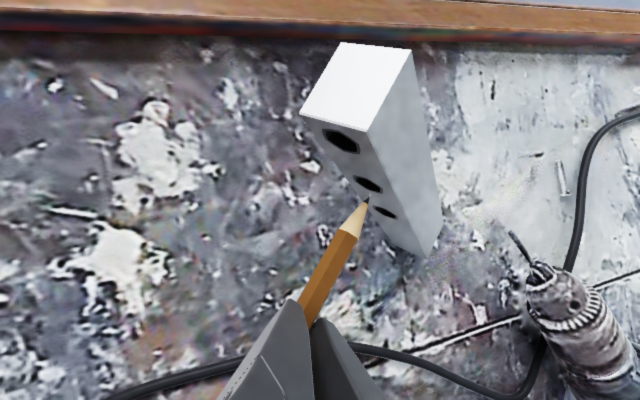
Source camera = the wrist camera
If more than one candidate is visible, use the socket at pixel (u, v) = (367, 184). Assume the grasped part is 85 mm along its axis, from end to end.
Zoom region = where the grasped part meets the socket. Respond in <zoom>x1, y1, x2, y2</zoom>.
<zoom>300, 110, 460, 270</zoom>
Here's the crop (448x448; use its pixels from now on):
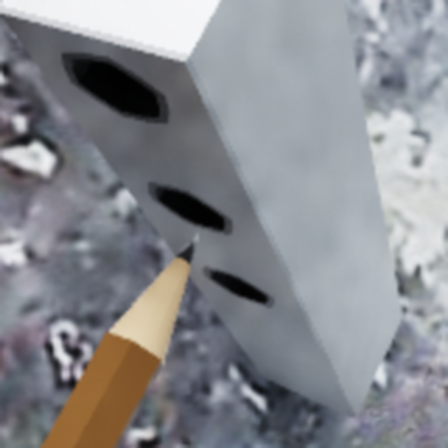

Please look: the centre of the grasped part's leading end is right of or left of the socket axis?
Right

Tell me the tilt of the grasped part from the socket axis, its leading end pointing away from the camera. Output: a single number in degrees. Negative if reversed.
+5

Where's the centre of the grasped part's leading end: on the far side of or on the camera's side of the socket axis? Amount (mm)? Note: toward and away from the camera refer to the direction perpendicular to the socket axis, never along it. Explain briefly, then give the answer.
Leading end at (199, 232), socket at (189, 208)
Gap along the axis ≈ 6.1 mm
Pushed straight in, it lands at (224, 184)
Its miss has a component of 36.9 px towards the camera
Scale that way ≈ 2.51 px/mm
Offset = 36.9 / 2.51 = 14.7 mm
Answer: 14.7 mm to the camera's side

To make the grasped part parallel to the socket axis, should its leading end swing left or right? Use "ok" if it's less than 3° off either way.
ok
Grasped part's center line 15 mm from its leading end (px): (134, 349)
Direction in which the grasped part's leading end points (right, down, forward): [0.50, -0.83, 0.25]
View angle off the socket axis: 74°
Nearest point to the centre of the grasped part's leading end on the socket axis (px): (167, 250)
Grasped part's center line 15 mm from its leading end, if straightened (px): (135, 353)
